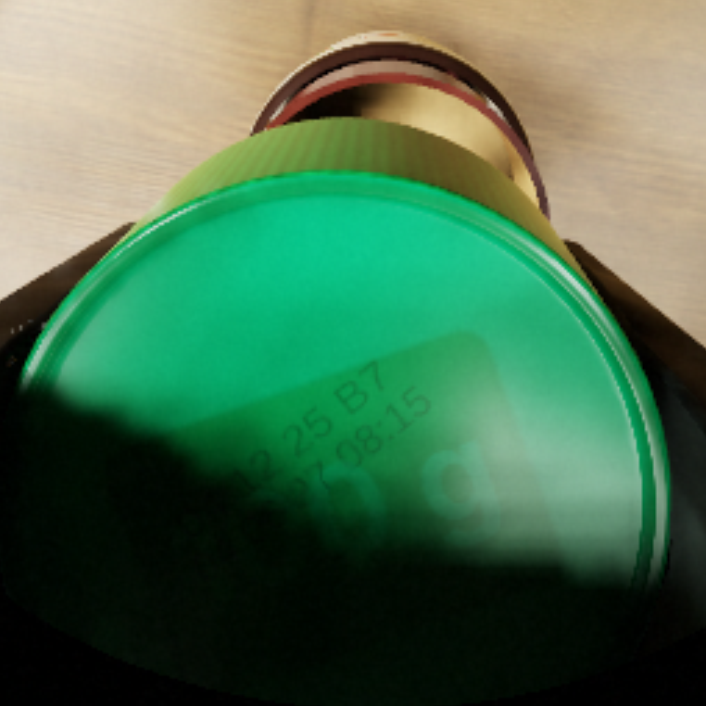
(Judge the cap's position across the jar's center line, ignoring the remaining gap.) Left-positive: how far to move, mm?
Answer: -5.7 mm

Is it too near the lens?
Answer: No
